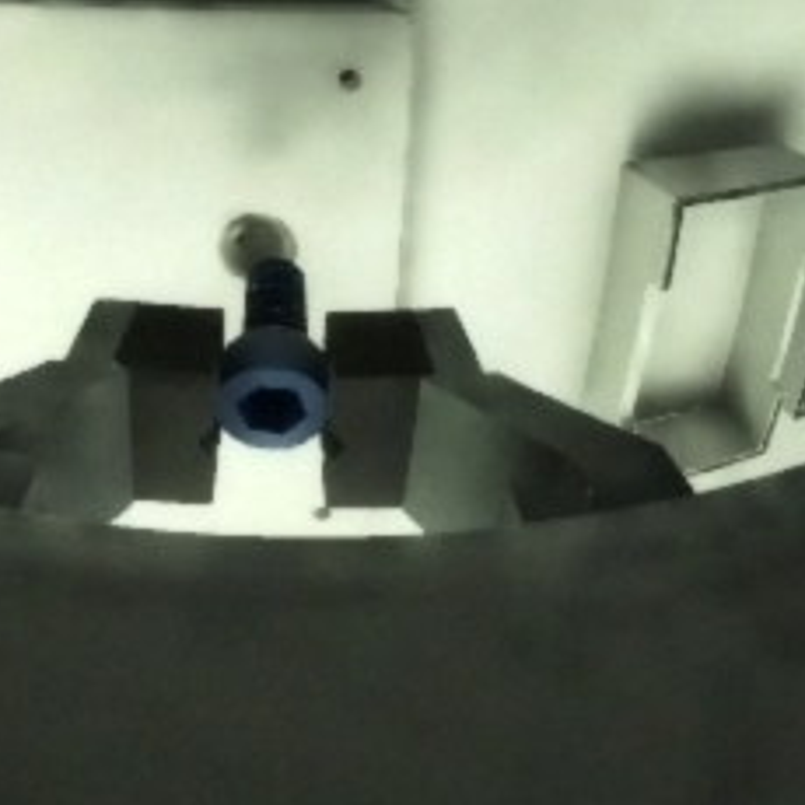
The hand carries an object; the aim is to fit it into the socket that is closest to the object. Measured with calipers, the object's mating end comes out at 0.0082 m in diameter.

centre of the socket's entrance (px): [258, 250]
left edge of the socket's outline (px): [230, 253]
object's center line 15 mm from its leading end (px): [273, 342]
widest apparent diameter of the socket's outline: 55 px
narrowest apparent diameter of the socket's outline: 48 px
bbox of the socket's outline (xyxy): [231, 226, 285, 274]
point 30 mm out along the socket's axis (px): [267, 347]
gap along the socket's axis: 19.1 mm
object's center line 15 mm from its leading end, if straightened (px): [283, 336]
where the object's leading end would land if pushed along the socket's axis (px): [269, 227]

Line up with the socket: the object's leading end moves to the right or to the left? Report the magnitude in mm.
2.1 mm left

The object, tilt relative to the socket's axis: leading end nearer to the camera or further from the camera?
nearer

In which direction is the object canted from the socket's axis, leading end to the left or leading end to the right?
right

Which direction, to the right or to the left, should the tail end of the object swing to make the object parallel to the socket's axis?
right

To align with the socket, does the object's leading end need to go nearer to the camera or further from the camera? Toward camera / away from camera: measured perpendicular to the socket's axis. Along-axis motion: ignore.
further

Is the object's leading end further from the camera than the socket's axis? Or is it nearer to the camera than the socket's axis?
nearer
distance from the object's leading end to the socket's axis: 4.6 mm
